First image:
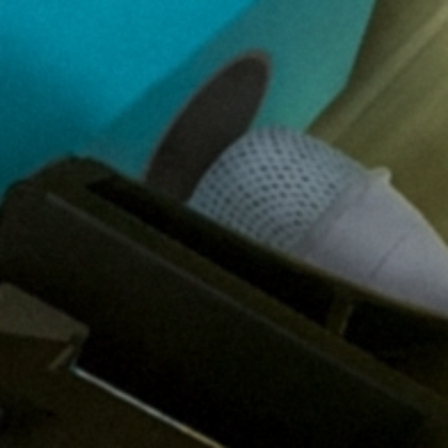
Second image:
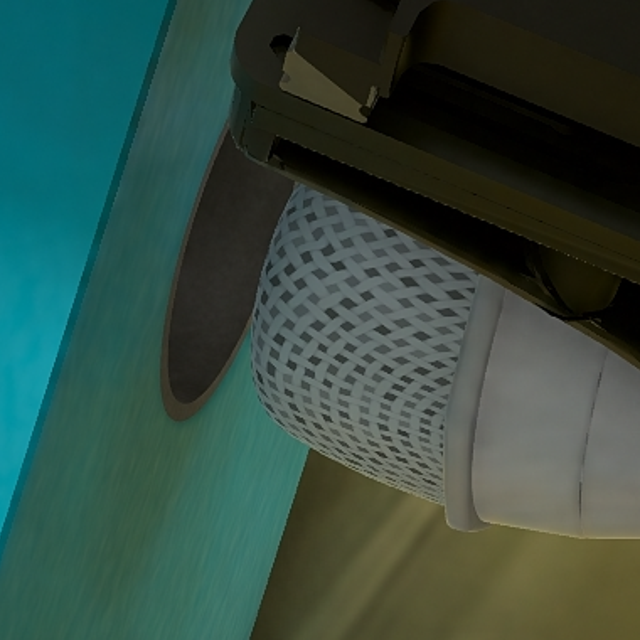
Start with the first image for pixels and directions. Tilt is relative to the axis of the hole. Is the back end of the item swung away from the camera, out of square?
No
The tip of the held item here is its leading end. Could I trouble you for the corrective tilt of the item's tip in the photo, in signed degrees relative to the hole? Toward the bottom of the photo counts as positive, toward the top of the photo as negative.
+2°
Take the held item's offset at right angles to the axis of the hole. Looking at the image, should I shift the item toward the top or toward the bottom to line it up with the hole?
Shift it toward the top of the image.
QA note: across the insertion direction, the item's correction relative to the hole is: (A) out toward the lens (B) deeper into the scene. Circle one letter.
A
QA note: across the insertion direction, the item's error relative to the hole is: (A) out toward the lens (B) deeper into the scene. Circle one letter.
B
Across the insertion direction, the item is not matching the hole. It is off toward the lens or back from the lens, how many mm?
Back from the lens, 1.8 mm.
